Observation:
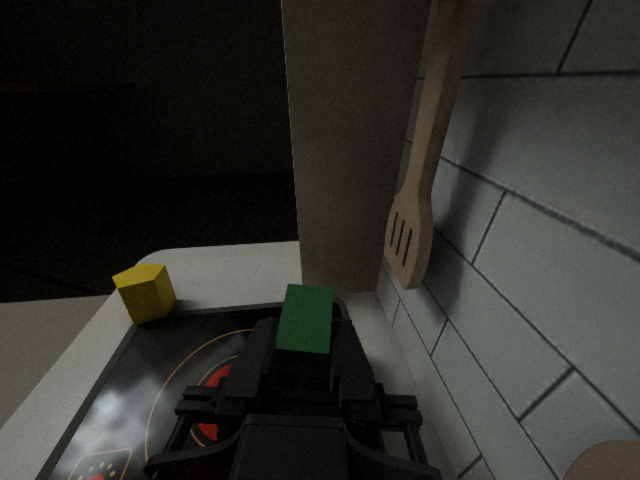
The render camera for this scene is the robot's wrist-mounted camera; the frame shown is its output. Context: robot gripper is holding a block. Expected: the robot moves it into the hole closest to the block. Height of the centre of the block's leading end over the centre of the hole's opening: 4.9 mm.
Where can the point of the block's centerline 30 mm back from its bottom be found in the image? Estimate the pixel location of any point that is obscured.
(306, 322)
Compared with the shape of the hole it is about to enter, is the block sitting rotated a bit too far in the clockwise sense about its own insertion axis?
No
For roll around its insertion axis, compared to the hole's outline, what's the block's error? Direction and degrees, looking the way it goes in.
Counterclockwise 3°
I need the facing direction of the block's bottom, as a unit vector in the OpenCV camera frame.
[-0.01, 0.70, 0.71]
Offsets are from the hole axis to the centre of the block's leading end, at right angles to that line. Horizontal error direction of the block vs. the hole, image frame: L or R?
R
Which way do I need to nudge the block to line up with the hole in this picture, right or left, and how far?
Left, 2 mm
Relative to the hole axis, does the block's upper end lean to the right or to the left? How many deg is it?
Left, 1°
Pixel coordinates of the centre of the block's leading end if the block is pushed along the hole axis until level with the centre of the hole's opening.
(308, 348)
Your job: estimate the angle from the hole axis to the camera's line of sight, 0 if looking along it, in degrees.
32°
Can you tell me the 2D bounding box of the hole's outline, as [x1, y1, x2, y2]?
[272, 327, 332, 395]
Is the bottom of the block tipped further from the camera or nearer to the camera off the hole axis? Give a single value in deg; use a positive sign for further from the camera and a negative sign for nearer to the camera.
13
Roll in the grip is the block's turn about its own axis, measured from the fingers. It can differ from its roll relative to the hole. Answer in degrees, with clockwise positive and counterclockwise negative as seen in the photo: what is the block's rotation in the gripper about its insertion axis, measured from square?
+4°
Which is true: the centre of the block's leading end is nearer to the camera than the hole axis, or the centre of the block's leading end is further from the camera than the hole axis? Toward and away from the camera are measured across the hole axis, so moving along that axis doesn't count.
Further
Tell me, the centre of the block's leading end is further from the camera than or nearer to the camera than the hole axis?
Further
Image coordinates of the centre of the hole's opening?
(305, 357)
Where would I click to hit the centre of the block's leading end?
(308, 344)
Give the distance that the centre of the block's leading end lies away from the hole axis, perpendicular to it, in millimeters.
6 mm
